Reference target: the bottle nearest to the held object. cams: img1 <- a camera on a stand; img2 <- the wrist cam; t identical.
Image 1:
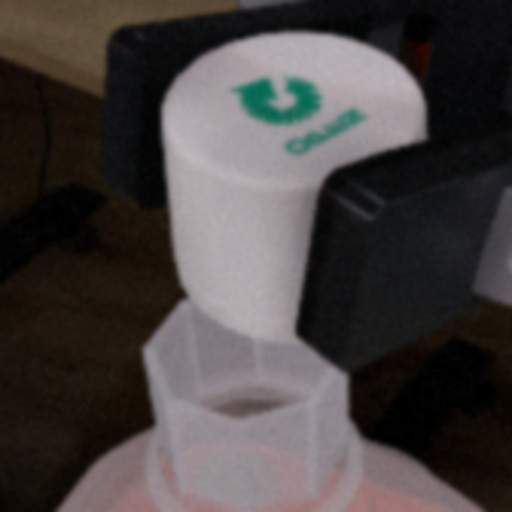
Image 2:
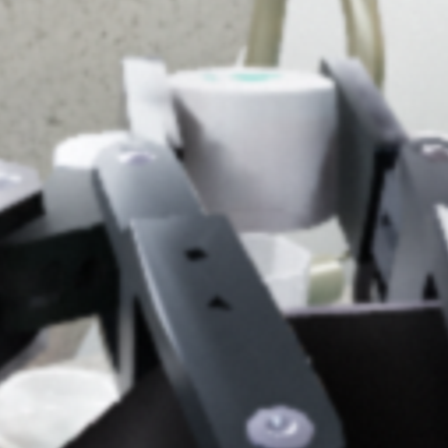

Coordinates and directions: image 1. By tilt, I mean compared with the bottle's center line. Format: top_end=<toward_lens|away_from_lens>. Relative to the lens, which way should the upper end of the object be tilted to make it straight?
top_end=away_from_lens
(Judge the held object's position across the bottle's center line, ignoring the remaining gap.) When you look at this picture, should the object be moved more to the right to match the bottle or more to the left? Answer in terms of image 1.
left
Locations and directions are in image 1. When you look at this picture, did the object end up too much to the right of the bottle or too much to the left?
right
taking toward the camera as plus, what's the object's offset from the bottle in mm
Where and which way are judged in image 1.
-4.6 mm
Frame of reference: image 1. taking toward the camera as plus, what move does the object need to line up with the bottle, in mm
+4.6 mm
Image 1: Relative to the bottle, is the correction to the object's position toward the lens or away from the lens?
Toward the lens
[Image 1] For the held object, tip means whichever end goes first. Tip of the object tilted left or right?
Right
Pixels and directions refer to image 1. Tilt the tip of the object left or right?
Left
